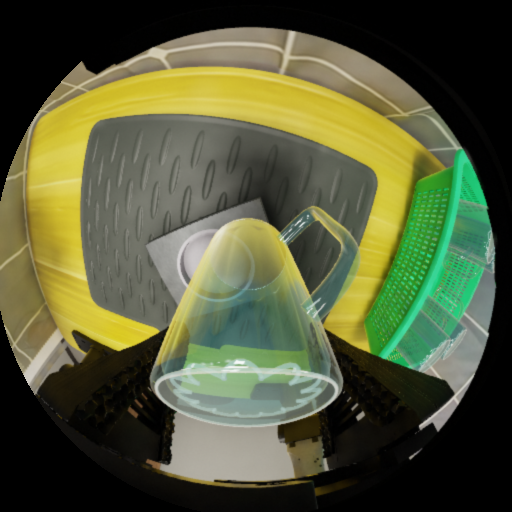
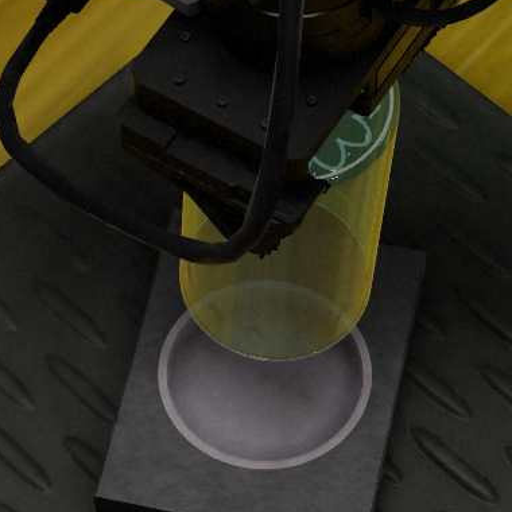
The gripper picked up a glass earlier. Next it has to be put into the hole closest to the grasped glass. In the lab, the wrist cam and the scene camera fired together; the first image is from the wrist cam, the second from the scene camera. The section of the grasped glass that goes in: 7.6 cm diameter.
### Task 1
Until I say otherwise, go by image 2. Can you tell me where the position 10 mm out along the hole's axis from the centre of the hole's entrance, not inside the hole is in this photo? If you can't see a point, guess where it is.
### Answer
[264, 360]
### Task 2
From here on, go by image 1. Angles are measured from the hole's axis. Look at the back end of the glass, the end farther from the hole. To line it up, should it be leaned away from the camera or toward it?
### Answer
Toward it
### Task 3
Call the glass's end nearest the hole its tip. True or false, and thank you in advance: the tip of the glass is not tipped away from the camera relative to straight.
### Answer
True
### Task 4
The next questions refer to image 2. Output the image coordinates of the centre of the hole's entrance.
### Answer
[264, 372]
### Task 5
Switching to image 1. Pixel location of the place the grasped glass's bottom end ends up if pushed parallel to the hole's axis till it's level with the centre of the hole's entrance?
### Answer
[247, 253]
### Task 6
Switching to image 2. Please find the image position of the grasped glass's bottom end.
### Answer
[275, 275]
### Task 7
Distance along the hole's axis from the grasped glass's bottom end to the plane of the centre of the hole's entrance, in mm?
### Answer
10 mm
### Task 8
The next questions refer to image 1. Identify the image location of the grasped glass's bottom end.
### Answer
[248, 257]
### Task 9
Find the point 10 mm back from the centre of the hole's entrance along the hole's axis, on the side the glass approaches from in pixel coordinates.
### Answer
[213, 272]
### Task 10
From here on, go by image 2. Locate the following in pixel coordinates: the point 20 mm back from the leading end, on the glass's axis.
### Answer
[277, 251]
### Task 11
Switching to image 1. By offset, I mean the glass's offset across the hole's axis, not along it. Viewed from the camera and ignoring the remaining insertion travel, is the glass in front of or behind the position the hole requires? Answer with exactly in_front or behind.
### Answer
in_front
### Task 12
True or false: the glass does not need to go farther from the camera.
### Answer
False
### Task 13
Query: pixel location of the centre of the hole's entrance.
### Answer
[214, 268]
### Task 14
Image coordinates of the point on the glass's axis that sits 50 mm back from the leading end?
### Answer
[247, 287]
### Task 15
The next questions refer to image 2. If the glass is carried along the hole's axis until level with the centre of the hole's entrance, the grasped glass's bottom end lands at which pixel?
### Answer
[275, 288]
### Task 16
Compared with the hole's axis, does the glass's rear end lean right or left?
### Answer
right
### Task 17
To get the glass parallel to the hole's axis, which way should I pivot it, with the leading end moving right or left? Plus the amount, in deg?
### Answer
right, 3°
